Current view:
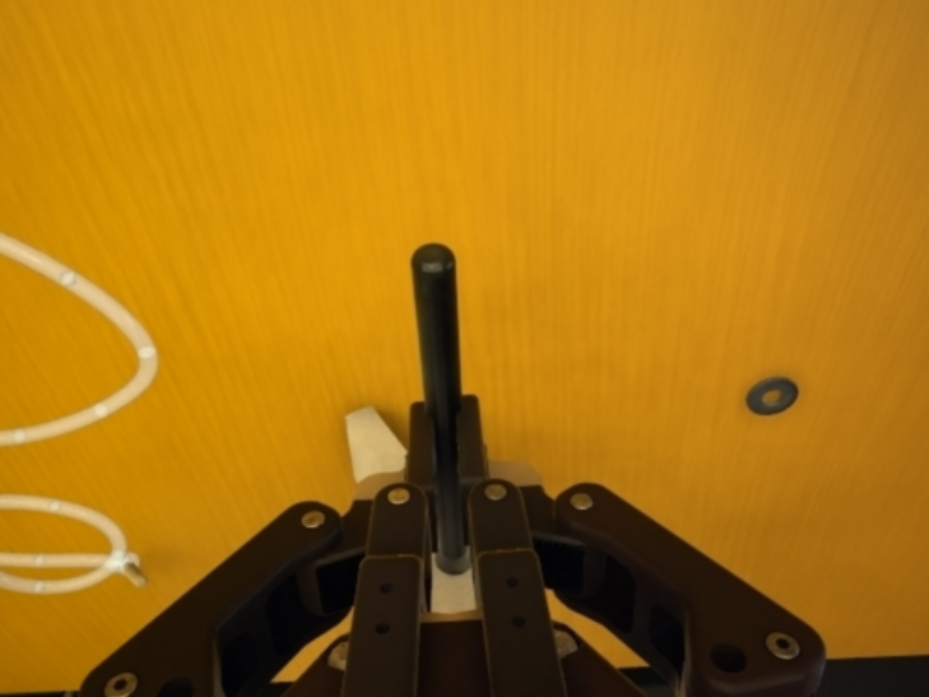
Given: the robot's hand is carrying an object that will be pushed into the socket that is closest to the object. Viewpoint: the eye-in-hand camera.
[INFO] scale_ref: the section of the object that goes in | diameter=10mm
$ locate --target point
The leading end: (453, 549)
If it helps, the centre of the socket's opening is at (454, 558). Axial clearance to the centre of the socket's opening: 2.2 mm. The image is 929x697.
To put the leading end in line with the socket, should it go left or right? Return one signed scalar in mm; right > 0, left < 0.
0.1

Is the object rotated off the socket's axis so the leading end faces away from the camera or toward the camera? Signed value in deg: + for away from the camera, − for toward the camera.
4

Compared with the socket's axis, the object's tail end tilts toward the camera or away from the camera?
Toward

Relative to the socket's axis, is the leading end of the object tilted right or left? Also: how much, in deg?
Right, 1°

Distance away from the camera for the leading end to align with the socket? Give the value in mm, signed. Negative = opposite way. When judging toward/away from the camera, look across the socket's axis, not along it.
-1.6

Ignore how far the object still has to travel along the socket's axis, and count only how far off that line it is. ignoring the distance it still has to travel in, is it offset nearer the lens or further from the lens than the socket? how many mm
further from the lens, 1.6 mm
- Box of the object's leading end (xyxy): [439, 537, 467, 562]
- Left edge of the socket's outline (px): (434, 558)
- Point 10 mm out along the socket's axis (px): (453, 540)
